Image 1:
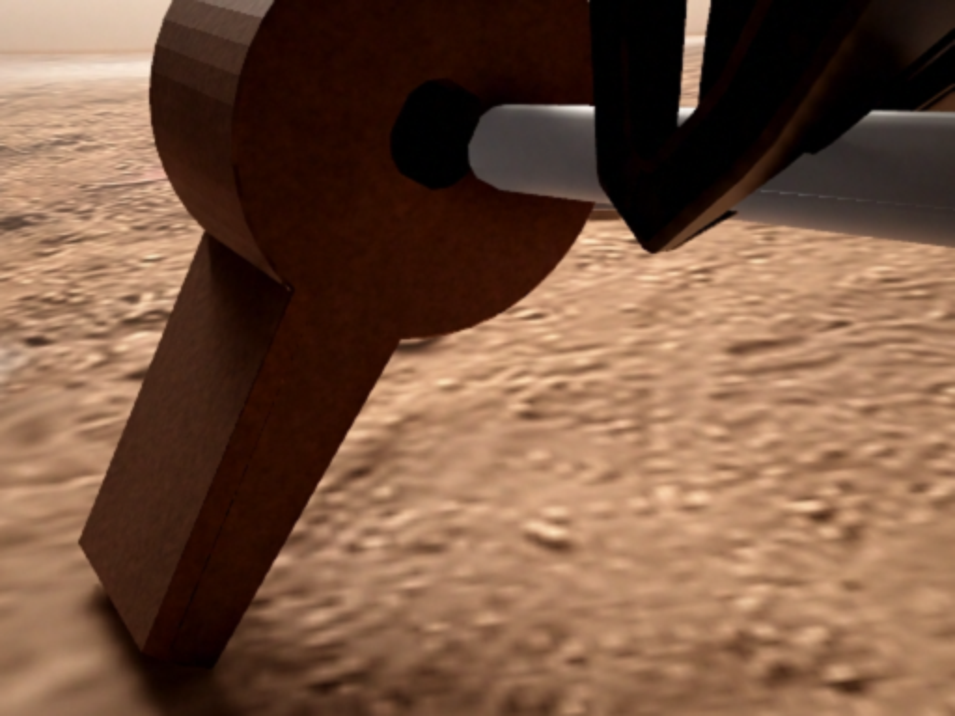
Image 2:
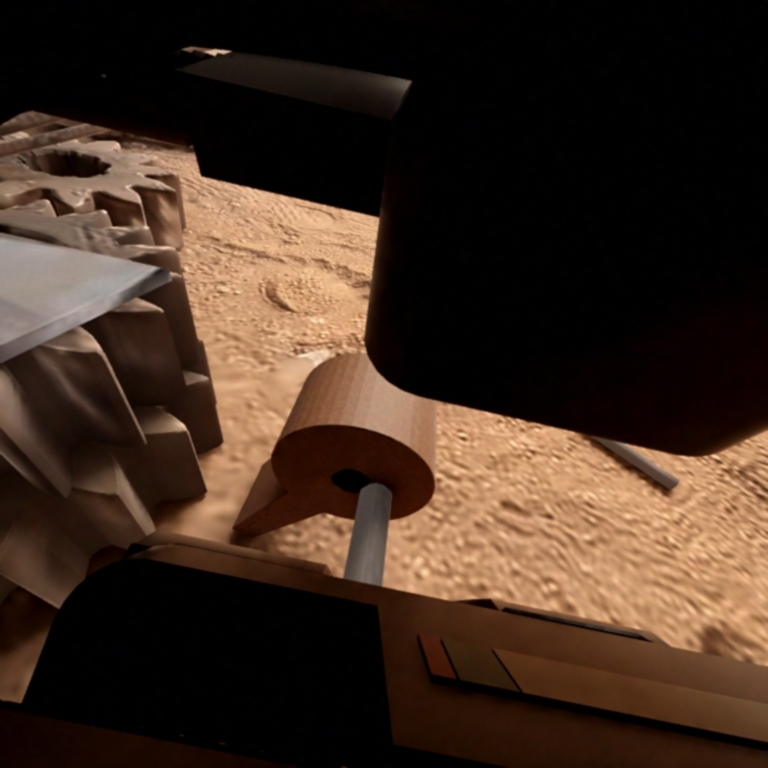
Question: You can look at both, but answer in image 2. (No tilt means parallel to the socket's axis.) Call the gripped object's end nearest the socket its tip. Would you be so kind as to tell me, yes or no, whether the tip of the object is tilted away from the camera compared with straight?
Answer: Yes
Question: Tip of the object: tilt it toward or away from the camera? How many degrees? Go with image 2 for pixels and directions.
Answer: Toward, 7.9°
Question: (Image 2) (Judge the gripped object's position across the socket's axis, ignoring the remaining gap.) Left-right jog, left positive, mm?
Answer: 10.3 mm
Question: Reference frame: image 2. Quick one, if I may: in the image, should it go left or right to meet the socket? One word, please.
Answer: left
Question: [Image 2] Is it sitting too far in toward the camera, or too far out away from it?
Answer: Too far out away from it
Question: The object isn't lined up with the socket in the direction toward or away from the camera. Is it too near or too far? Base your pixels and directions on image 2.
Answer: Too far
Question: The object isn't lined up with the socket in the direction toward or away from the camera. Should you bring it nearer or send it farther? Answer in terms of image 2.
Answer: Nearer
